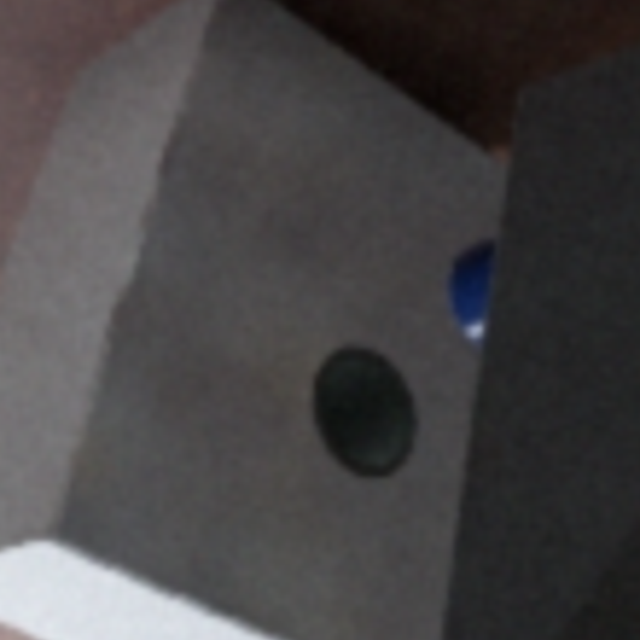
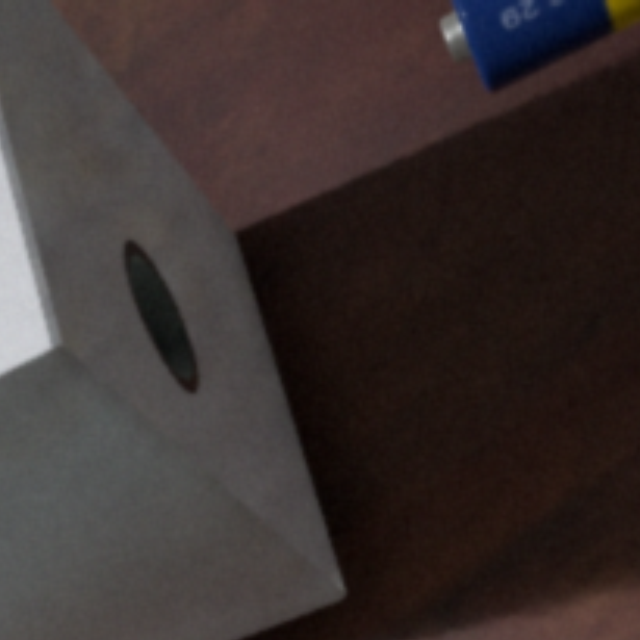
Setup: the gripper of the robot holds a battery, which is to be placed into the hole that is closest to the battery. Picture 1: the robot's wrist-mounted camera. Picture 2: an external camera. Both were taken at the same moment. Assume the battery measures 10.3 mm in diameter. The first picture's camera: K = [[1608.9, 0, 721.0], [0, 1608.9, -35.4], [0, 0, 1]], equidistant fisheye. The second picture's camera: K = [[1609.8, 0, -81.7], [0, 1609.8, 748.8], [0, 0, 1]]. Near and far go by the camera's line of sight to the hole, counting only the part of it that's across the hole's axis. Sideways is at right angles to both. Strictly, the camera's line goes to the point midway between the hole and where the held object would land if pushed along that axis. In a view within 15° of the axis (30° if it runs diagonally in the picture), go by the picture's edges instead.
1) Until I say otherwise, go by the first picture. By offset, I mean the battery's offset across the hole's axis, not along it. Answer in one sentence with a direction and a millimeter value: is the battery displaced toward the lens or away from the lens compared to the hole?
It is displaced 8.6 mm toward the lens.
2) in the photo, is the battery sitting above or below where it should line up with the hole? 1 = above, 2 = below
1
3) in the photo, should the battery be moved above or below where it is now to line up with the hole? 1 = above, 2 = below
2
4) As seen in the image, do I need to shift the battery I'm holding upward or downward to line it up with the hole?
downward
